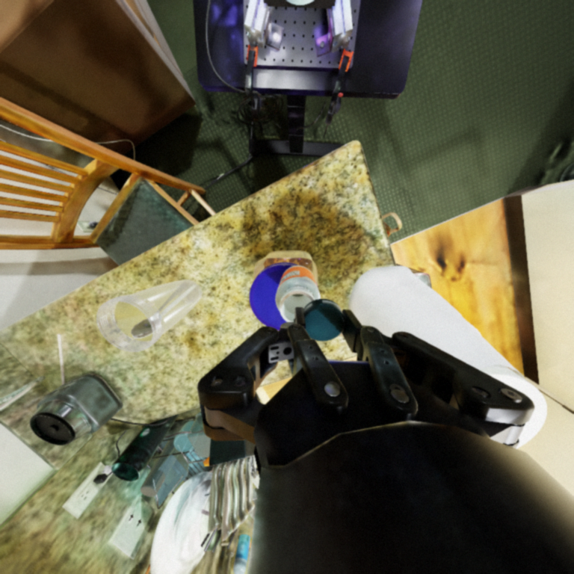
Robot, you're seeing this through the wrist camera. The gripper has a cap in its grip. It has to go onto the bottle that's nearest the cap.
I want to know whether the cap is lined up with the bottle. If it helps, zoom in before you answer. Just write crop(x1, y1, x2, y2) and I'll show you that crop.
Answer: crop(210, 220, 370, 380)
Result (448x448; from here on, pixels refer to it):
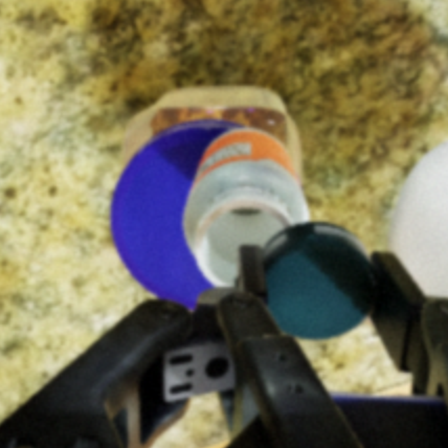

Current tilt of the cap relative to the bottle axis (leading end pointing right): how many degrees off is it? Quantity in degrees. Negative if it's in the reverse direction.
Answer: 0.0

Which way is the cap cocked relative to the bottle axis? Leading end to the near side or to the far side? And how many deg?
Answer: Near side, 7.7°

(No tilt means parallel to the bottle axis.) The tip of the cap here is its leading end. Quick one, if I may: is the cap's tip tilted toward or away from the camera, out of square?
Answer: Toward

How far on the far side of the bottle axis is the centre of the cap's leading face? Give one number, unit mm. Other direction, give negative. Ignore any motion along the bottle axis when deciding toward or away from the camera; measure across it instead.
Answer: 8.6

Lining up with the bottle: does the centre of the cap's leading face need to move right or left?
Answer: Left

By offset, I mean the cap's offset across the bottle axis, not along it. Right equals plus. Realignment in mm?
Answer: -21.4 mm

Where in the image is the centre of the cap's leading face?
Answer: x=311, y=270

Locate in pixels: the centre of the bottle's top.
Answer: x=246, y=249

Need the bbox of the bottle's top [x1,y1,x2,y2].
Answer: [194, 200, 298, 295]

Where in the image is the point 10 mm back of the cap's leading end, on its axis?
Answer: x=316, y=288

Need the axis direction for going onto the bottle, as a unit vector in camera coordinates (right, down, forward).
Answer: [0.06, -0.29, 0.95]

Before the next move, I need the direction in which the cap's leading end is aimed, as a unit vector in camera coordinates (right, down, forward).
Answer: [0.04, -0.42, 0.91]

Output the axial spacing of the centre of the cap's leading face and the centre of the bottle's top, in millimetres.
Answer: 5.1 mm

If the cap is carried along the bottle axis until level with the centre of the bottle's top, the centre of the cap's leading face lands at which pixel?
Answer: x=310, y=264
